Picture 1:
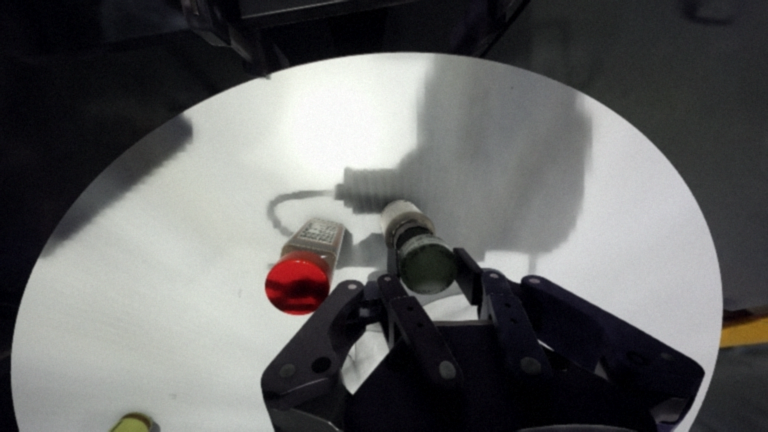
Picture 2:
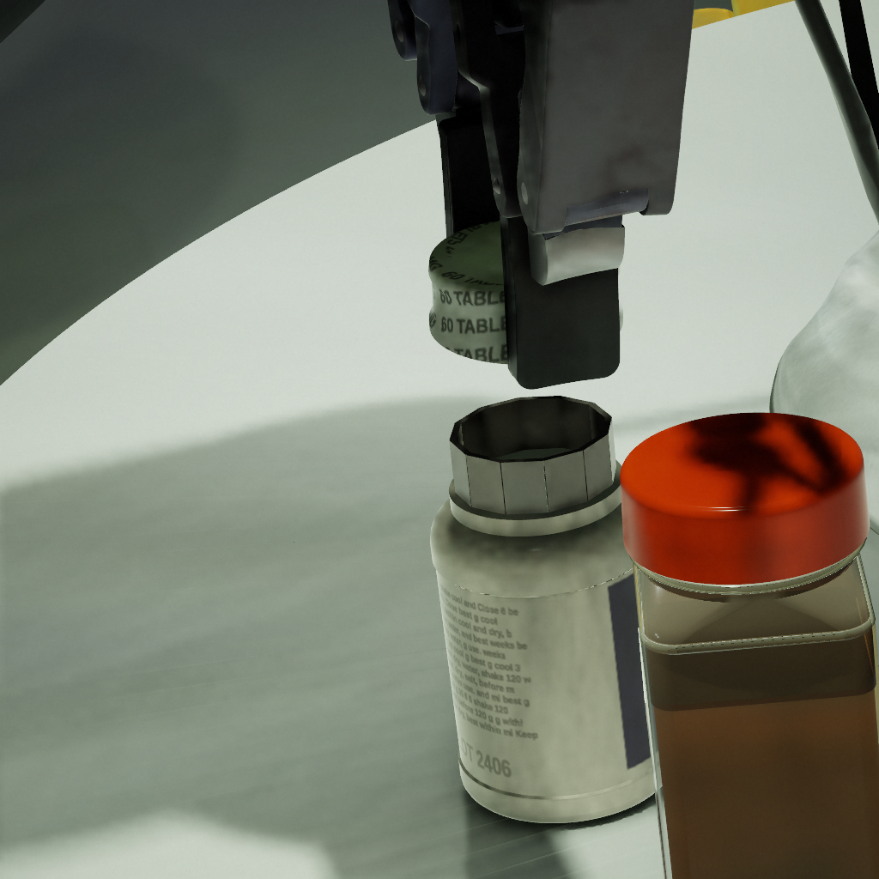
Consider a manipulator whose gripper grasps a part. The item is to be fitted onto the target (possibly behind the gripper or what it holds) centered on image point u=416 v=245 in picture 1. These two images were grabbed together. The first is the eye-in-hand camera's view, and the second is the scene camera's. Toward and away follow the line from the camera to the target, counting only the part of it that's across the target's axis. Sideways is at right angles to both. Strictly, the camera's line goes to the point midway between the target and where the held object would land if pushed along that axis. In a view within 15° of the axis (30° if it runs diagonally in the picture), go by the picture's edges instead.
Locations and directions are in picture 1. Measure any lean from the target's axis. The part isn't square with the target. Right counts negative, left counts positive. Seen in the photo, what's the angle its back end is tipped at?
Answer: 5°
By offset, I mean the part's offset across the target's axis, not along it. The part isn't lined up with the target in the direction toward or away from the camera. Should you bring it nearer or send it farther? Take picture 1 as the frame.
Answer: Nearer
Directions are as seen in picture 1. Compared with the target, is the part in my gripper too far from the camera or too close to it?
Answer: It's too far from the camera.
